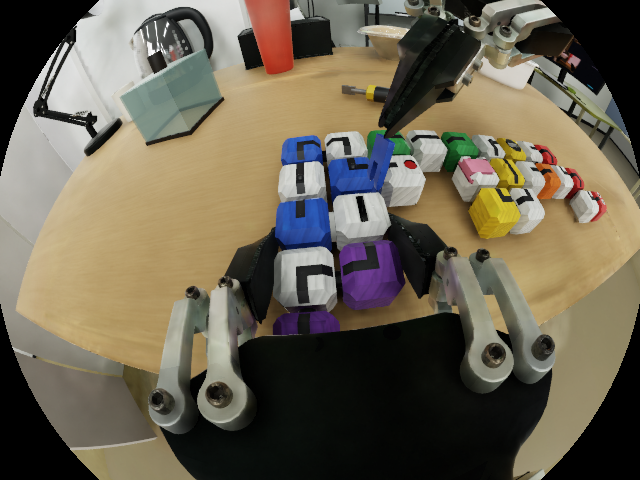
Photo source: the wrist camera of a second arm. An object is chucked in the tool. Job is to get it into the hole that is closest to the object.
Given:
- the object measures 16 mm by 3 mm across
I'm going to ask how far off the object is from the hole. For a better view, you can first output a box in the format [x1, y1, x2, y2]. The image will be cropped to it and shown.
[290, 130, 430, 270]
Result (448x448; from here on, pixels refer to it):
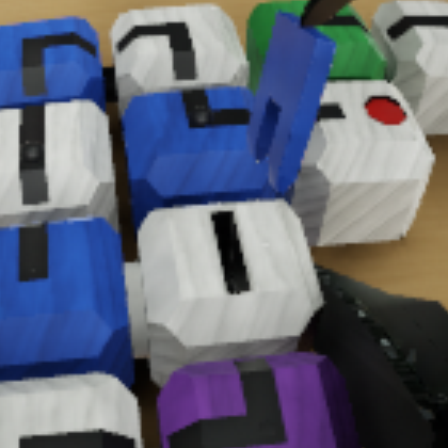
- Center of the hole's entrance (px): x=230, y=248
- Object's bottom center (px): x=265, y=172
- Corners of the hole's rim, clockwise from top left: x=210, y=210, x=233, y=208, x=251, y=288, x=227, y=291
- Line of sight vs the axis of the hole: 39°
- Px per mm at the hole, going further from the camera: 4.8
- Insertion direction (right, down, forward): [0.09, 0.51, 0.85]
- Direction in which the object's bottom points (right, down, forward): [-0.15, 0.78, 0.61]
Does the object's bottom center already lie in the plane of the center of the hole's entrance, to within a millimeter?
No
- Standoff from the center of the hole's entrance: 17 mm
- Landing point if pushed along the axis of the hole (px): x=255, y=246
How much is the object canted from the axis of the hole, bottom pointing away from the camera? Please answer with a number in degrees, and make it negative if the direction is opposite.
-23
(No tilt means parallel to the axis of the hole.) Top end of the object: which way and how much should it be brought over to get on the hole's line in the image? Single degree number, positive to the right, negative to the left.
-9°
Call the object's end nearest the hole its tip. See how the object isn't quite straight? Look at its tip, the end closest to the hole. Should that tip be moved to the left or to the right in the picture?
Right
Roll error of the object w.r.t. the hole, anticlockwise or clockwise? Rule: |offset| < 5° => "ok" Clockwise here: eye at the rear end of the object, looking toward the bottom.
ok
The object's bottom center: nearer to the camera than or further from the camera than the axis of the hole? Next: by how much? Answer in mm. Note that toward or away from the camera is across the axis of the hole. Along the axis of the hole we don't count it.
Further, 1 mm
